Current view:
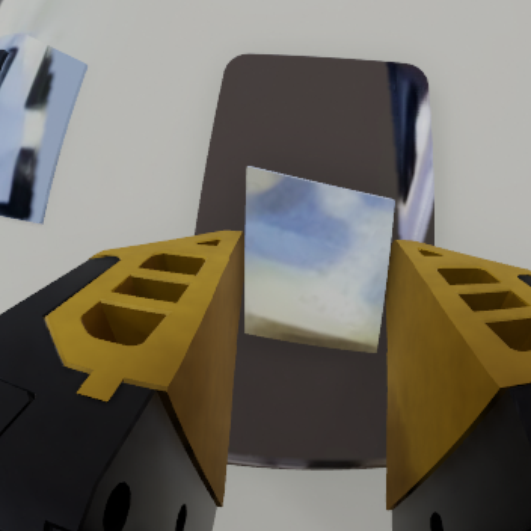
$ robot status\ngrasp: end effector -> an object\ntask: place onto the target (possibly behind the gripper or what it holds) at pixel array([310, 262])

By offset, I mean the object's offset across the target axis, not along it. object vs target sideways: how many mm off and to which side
1.1 mm, right
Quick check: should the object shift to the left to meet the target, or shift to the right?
It should shift to the left.
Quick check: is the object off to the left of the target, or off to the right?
It's off to the right.
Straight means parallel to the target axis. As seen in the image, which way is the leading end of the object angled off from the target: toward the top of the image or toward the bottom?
top
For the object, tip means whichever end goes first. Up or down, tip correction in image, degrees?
Down 18°
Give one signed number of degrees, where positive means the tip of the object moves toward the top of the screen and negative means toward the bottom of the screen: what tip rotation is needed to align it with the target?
-18
